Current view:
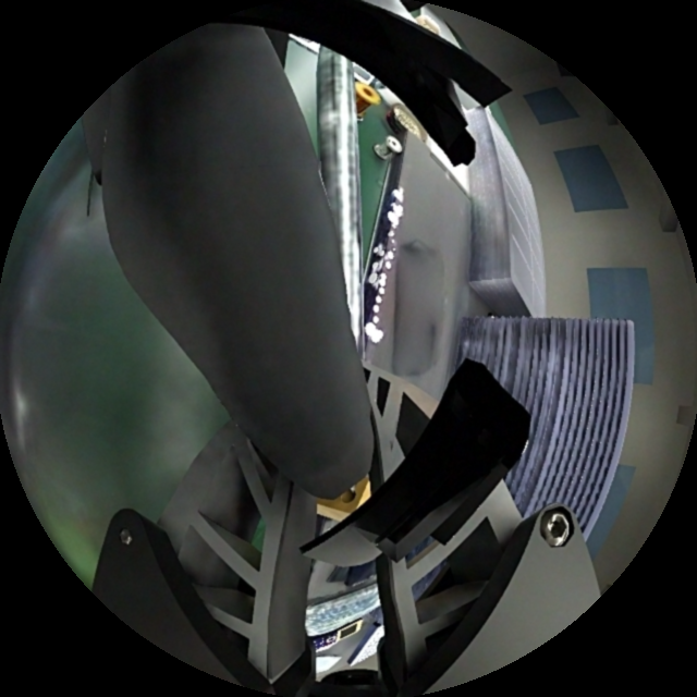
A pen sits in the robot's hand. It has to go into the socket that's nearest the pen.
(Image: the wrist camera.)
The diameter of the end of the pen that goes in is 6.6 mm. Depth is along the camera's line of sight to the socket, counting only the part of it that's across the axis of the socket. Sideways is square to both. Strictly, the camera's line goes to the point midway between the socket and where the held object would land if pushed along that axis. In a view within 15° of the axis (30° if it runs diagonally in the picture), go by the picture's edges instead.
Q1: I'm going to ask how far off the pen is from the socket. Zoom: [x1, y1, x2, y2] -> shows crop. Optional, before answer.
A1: [300, 440, 410, 550]
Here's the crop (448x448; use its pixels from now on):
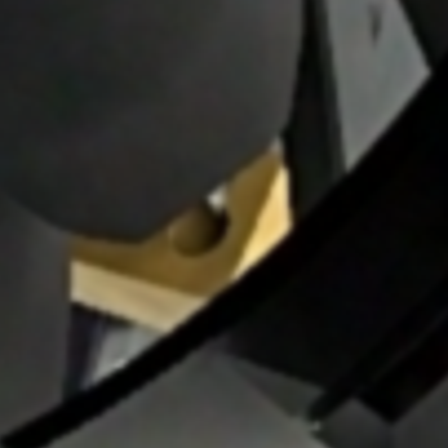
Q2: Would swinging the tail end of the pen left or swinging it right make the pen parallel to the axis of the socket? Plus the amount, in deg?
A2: Can't tell exactly from this view: somewhere between 47° left and 14° left. I'd look again from closer, or from another side.
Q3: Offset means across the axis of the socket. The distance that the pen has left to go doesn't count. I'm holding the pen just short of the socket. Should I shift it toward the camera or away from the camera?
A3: I should shift it away from the camera.
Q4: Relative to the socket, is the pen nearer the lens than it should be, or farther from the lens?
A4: Nearer
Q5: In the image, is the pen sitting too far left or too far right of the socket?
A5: Right
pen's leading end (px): (217, 211)
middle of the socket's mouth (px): (198, 227)
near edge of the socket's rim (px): (218, 245)
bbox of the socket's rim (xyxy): [169, 198, 229, 257]
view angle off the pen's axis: 31°
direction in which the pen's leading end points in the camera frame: [0.04, 0.90, 0.43]
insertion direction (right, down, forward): [0.47, 0.79, 0.40]
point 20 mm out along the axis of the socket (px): (116, 154)
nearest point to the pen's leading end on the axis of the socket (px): (187, 217)
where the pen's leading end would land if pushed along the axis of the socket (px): (228, 221)
